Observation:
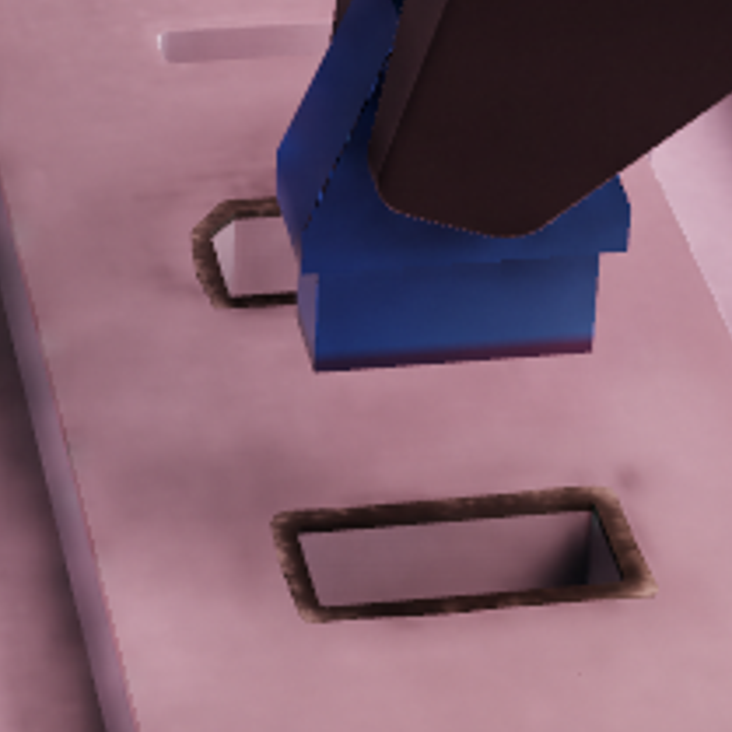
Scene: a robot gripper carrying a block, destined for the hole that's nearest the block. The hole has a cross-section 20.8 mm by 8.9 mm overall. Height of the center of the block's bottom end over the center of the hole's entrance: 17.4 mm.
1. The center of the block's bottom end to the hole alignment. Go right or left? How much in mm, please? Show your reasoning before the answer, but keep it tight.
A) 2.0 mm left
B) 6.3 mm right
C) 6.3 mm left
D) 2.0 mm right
Leading end at (443, 334), hole at (459, 554)
Gap along the axis ≈ 17.4 mm
Pushed straight in, it lands at (429, 546)
Its miss has a component of 29.9 px left
Scale that way ≈ 15.06 px/mm
Offset = 29.9 / 15.06 = 2.0 mm
Final answer: D
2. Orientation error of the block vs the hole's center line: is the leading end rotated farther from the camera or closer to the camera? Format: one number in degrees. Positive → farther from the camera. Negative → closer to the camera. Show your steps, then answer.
If it were straight, the block would be seen about 55° from end-on
It's seen about 55° from end-on
Its top leans 55 - 55 = 0°
Final answer: 0
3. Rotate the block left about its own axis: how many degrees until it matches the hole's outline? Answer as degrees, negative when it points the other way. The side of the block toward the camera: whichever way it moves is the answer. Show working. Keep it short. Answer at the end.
Across its leading end, its midline runs from (304, 344) to (581, 323)
Matched to the hole, that would run from (304, 345) to (580, 323)
So it's rolled about 1° left
Final answer: -1
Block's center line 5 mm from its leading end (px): (447, 270)
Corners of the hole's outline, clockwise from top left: (293, 526), (595, 500), (628, 582), (319, 609)
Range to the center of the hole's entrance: 31.0 cm
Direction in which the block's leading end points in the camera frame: [0.00, 0.86, 0.50]
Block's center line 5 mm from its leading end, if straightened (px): (447, 270)
